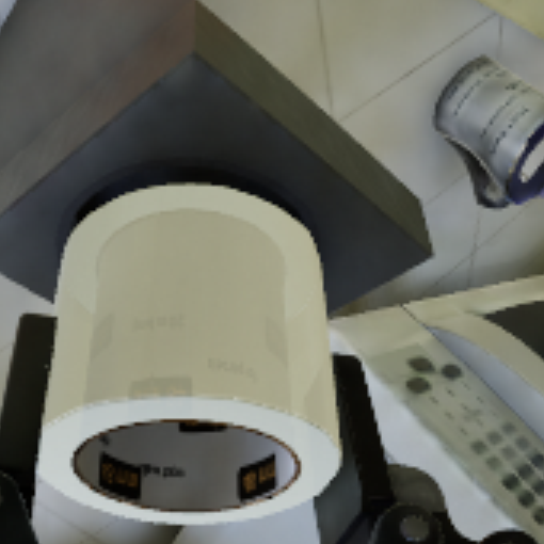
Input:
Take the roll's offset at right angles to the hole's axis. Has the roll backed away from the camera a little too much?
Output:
No
